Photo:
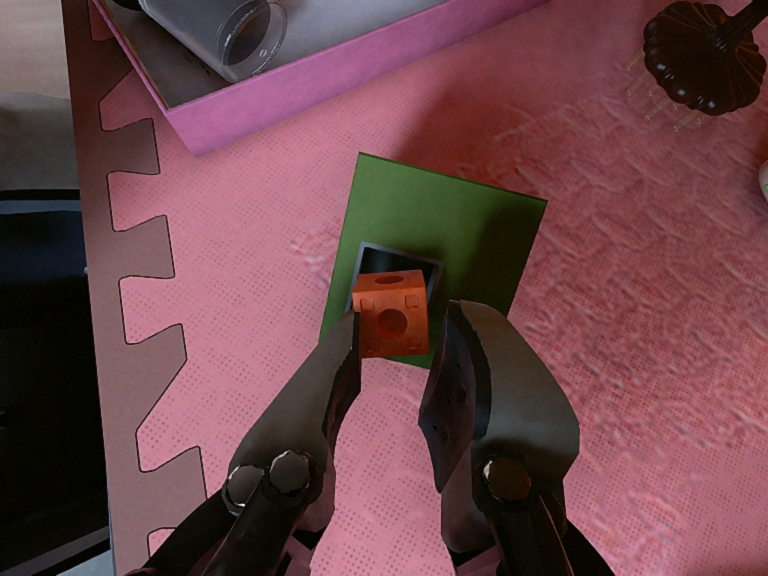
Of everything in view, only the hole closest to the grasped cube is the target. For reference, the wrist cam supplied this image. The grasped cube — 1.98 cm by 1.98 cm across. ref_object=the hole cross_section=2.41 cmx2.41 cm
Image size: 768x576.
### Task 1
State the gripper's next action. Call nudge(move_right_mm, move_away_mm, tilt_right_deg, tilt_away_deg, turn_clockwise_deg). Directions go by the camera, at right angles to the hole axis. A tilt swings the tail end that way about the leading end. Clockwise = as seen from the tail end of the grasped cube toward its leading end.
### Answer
nudge(-0.2, -3.1, 0, -1, 19)
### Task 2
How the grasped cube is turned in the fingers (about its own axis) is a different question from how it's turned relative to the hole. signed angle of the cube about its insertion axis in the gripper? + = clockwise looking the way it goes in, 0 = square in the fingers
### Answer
-8°
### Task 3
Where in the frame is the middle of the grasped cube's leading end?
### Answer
[392, 301]
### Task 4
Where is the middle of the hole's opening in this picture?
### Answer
[392, 291]
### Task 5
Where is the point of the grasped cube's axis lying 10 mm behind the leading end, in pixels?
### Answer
[392, 311]
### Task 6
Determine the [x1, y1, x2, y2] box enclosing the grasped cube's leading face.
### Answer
[358, 269, 425, 332]
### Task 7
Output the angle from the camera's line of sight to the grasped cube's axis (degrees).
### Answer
18
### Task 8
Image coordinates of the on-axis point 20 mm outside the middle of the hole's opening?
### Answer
[391, 312]
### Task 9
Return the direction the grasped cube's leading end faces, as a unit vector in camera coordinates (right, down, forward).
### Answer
[0.04, -0.27, 0.96]
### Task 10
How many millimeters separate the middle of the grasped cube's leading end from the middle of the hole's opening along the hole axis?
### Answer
1 mm
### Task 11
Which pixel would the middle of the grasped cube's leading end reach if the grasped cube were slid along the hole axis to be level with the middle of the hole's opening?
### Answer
[392, 300]
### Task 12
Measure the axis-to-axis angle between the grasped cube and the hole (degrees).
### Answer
1
